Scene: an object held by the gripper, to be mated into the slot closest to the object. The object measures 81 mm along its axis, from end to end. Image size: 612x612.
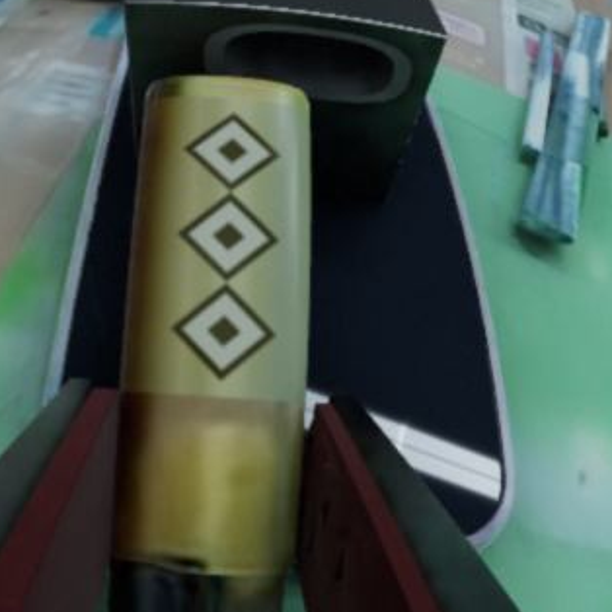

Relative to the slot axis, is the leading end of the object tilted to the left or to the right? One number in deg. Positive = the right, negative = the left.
2
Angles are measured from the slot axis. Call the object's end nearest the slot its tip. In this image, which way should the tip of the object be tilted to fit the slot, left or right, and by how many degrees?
Left, 2 degrees
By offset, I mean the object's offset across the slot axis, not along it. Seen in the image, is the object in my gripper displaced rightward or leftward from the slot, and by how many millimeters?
Leftward, 13 mm
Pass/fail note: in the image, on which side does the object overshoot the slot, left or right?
Left
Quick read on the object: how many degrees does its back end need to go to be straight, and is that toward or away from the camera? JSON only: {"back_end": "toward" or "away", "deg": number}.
{"back_end": "toward", "deg": 19}
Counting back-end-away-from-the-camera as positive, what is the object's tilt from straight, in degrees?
19 degrees
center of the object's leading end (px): (228, 90)
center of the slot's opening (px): (309, 64)
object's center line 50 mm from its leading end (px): (210, 429)
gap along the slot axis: 7 mm
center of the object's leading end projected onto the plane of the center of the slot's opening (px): (229, 66)
